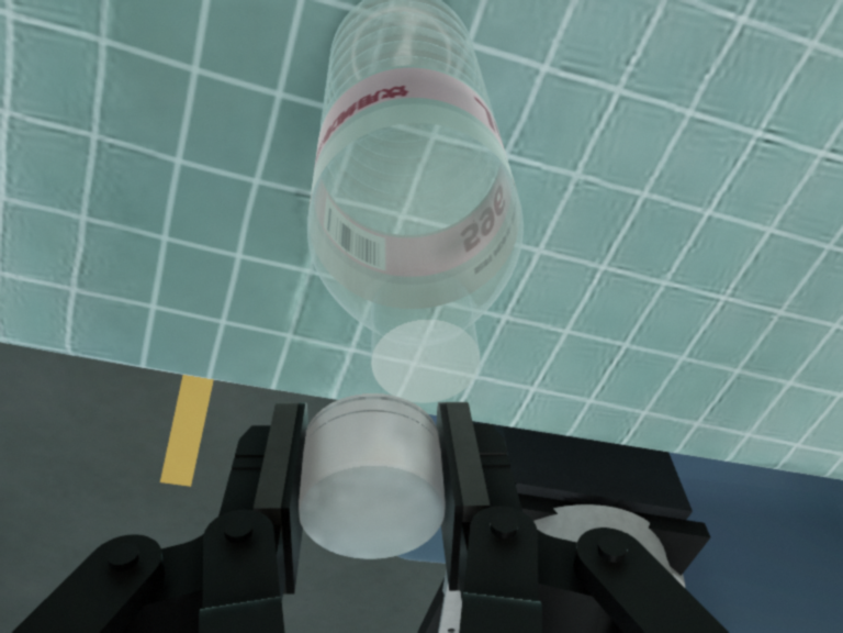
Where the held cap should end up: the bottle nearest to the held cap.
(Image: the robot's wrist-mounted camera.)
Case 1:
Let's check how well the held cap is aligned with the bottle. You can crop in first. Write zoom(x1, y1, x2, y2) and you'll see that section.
zoom(180, 230, 520, 570)
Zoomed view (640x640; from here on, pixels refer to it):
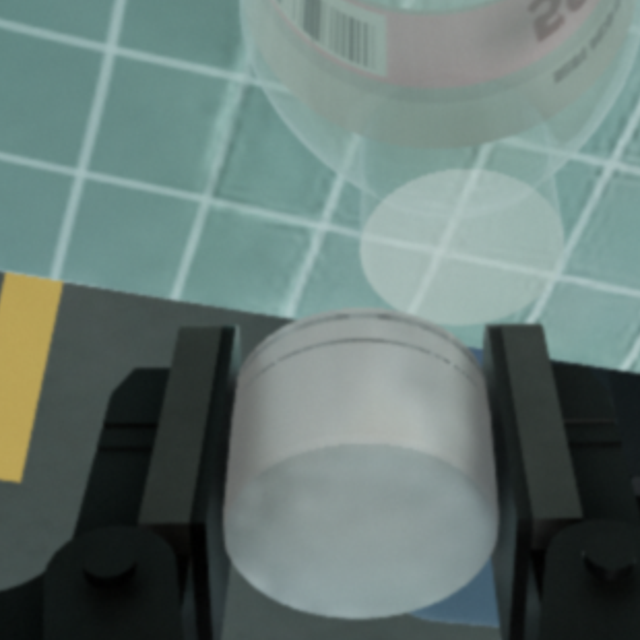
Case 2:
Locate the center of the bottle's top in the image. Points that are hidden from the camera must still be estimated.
(462, 250)
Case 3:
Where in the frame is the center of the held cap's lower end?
(361, 399)
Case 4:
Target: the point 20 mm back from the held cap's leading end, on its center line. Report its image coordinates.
(361, 531)
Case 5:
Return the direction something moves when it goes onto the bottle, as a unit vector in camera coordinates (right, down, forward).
[-0.05, -0.60, 0.80]
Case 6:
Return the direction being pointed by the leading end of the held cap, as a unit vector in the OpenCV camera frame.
[-0.05, -0.60, 0.80]
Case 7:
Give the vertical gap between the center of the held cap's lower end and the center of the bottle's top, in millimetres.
16.7 mm
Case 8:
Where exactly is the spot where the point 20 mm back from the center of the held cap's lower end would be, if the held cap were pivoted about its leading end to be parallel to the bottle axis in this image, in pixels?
(360, 531)
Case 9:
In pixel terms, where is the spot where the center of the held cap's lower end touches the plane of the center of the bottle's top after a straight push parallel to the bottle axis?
(362, 307)
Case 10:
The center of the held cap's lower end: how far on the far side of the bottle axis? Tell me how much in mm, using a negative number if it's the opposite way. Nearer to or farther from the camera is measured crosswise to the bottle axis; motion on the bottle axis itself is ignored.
9.0
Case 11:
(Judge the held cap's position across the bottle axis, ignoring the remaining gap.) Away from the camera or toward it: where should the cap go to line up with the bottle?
Toward it
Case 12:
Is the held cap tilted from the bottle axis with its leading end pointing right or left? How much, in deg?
0°
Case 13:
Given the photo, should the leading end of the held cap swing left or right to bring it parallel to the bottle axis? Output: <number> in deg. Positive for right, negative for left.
0
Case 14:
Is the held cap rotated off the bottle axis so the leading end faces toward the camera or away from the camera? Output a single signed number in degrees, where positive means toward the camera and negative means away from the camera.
0
